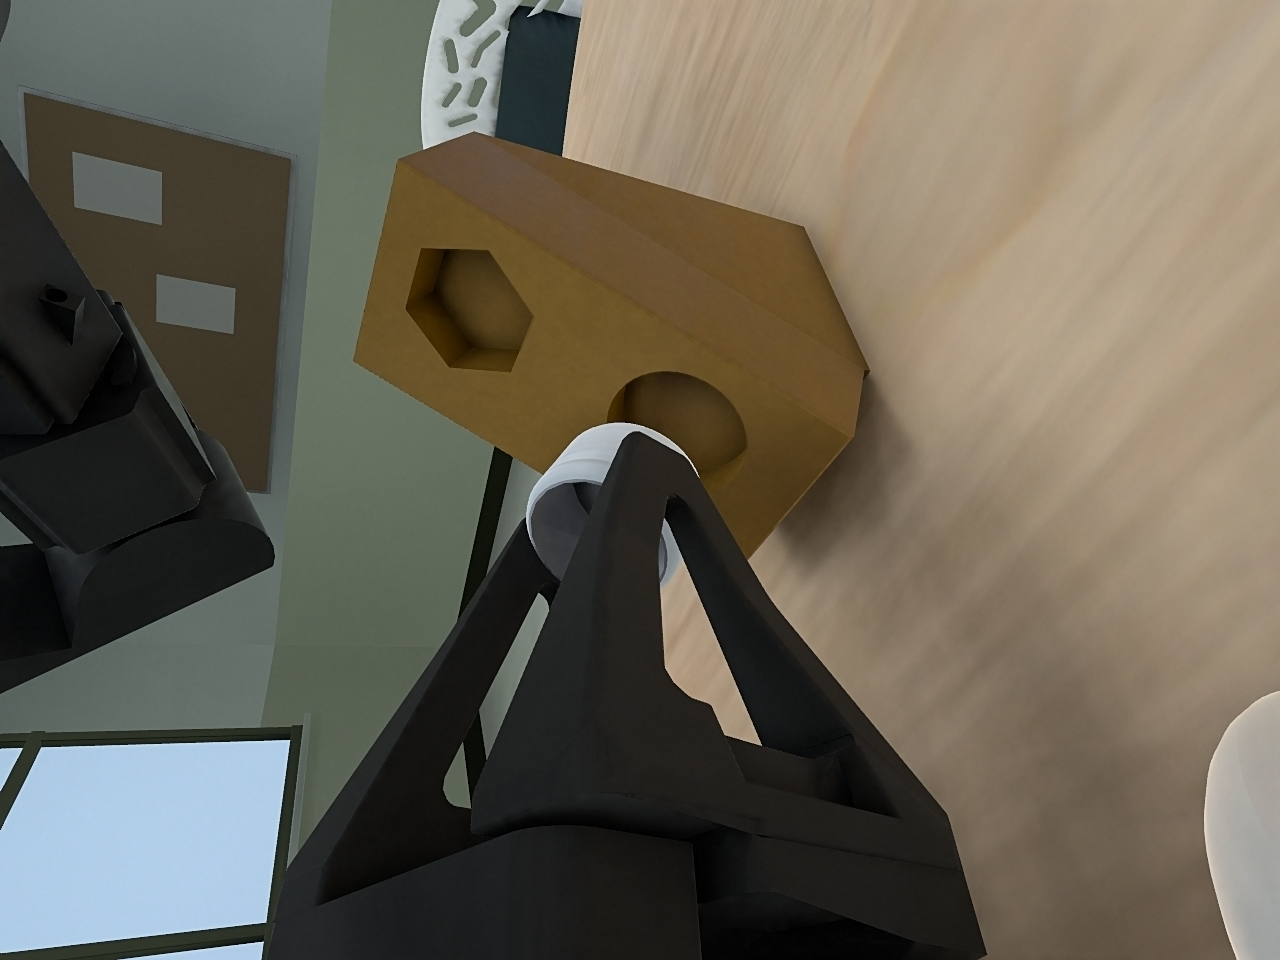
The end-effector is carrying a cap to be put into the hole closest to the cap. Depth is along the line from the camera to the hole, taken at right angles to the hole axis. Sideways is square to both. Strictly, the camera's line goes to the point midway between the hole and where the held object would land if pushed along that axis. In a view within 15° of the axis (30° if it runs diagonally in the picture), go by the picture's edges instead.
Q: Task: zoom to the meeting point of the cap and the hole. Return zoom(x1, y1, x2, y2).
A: zoom(510, 300, 850, 640)
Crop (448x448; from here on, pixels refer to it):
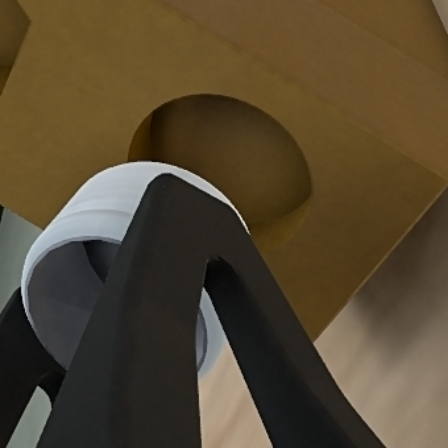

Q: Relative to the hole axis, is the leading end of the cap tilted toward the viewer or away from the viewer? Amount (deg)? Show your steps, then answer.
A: If it were straight, the cap would be seen about 39° from end-on
It's seen about 38° from end-on
Its back end leans 39 - 38 = 1° toward the viewer, so its leading end points away from the viewer
So: away, 1°

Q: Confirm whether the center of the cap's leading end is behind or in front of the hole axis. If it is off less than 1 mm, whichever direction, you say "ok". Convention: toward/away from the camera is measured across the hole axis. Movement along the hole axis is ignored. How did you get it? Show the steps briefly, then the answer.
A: Leading end at [164, 244], hole at [217, 181]
Gap along the axis ≈ 23.6 mm
Pushed straight in, it lands at [204, 173]
Its miss has a component of 0.6 px toward the viewer
Scale that way ≈ 4.51 px/mm
Offset = 0.6 / 4.51 = 0.1 mm
So: ok

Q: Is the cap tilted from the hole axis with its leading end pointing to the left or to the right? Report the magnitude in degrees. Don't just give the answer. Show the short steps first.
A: Leading end at [164, 244]
10 mm back along its center line: [142, 277]
If it were straight, that would be at [144, 279]
The difference has a component of 2.9 px to the left
At about 6.42 px/mm, that's 2.9 / 6.42 = 0.5 mm
Its back end leans asin(0.5 / 10) = 3° that way, so its leading end points to the right
So: right, 3°

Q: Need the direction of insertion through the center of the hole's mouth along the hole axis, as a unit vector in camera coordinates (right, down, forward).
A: [0.31, -0.55, 0.78]

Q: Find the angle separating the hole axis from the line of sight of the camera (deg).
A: 35°

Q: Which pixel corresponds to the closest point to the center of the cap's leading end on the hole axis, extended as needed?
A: [178, 253]
